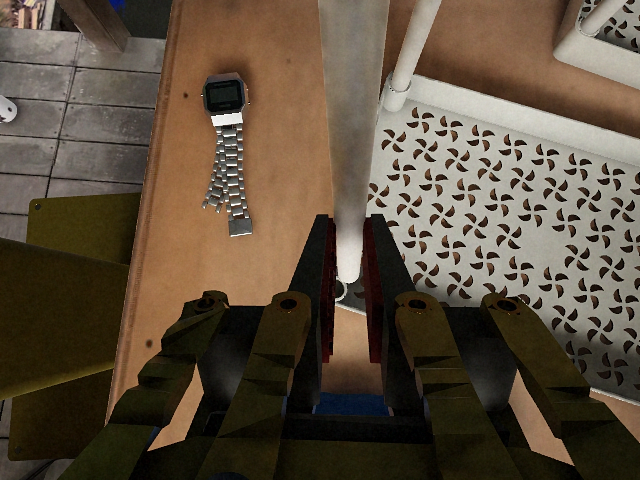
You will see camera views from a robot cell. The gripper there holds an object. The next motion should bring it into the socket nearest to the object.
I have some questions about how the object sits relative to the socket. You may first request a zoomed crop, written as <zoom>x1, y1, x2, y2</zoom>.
<zoom>290, 240, 390, 340</zoom>
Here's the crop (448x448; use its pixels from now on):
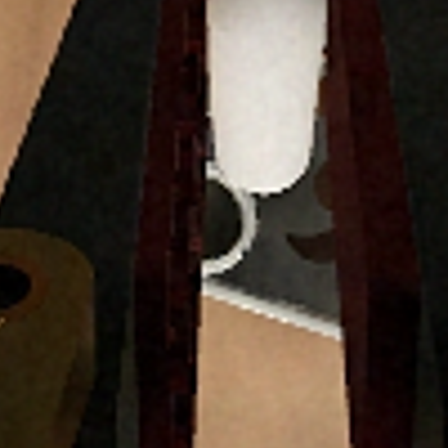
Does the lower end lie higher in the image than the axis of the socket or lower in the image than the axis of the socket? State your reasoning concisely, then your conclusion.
Lower end at (262, 147), socket at (199, 215)
Gap along the axis ≈ 20.8 mm
Pushed straight in, it lands at (251, 161)
Its miss has a component of 54.6 px toward the top of the picture
Scale that way ≈ 7.21 px/mm
Offset = 54.6 / 7.21 = 7.6 mm
Final answer: Higher
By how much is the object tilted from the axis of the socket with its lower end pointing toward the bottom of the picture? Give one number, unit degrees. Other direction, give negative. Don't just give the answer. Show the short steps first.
Lower end at (262, 147)
30 mm back along its center line: (264, 67)
If it were straight, that would be at (283, 123)
The difference has a component of 56.2 px toward the top of the picture
At about 9.06 px/mm, that's 56.2 / 9.06 = 6.2 mm
Its rear end leans asin(6.2 / 30) = 12° that way, so its lower end points toward the bottom of the picture
Final answer: 12
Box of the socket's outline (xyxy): [155, 171, 243, 260]
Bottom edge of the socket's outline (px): (200, 261)
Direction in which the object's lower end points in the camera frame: [0.07, 0.38, 0.92]
